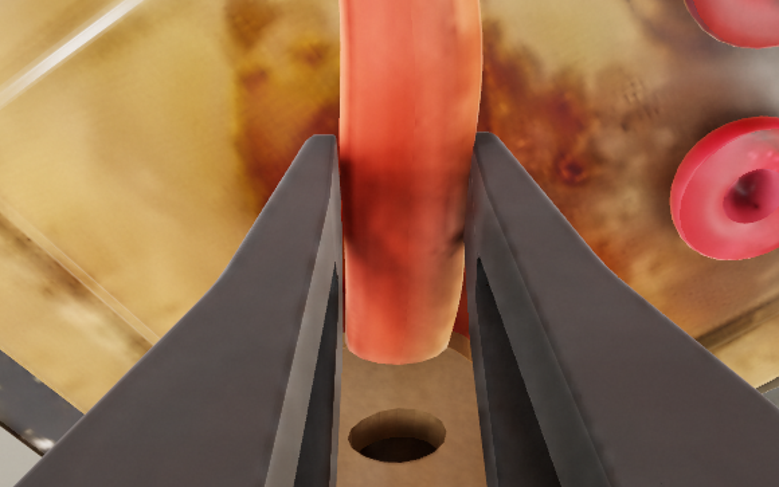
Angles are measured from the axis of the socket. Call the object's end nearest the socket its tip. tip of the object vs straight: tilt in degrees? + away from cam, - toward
-4°

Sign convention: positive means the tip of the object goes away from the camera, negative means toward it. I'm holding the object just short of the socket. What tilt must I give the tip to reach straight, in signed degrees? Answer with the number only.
4

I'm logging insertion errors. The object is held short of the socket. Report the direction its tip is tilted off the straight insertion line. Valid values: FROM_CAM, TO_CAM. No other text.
TO_CAM

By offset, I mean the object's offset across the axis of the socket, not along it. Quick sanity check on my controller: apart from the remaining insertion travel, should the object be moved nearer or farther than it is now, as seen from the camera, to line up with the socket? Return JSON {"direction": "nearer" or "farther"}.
{"direction": "nearer"}

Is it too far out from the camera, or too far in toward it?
Too far out from the camera, 5.1 mm.

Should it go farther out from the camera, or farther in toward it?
Farther in toward the camera, 5.1 mm.
